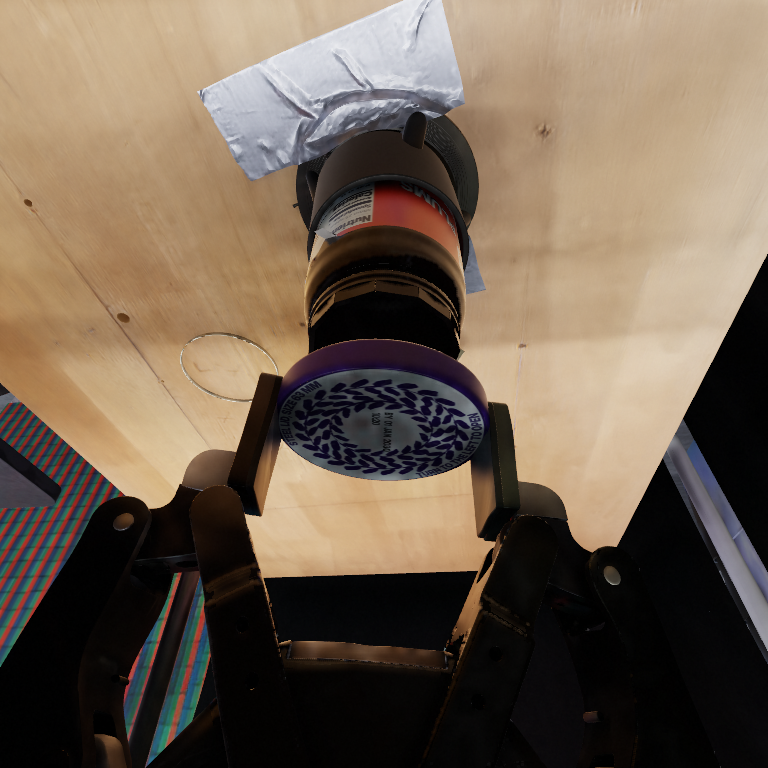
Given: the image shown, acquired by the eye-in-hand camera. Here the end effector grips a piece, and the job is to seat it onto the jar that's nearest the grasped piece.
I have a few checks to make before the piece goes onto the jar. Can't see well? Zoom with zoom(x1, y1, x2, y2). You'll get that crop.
zoom(140, 80, 520, 460)
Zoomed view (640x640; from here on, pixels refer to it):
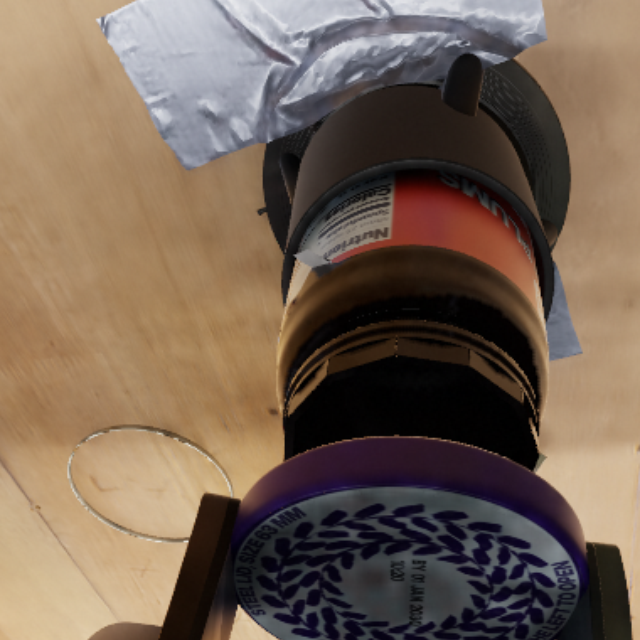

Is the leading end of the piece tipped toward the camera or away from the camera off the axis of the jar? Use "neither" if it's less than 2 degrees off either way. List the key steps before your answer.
If it were straight, the piece would be seen about 50° from end-on
It's seen about 56° from end-on
Its tail end leans 56 - 50 = 6° away from the camera, so its leading end points toward the camera
So: toward

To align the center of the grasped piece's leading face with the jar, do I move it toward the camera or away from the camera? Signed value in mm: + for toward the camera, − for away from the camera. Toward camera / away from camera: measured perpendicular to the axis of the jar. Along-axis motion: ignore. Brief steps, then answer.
Leading end at (408, 552), jar at (410, 461)
Gap along the axis ≈ 35.8 mm
Pushed straight on, it lands at (412, 428)
Its miss has a component of 32.7 px toward the camera
Scale that way ≈ 3.28 px/mm
Offset = 32.7 / 3.28 = 10.0 mm
So: -10.0

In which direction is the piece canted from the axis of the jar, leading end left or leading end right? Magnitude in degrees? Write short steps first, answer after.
Leading end at (408, 552)
10 mm back along its center line: (405, 597)
If it were straight, that would be at (407, 594)
The difference has a component of 1.8 px left
At about 5.49 px/mm, that's 1.8 / 5.49 = 0.3 mm
Its tail end leans asin(0.3 / 10) = 2° that way, so its leading end points right
So: right, 2 degrees

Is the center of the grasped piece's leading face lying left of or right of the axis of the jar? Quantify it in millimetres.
right, 0.3 mm

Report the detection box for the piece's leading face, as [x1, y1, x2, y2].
[235, 433, 585, 634]

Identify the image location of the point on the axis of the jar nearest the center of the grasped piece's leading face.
(406, 583)

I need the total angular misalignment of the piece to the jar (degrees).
6 degrees
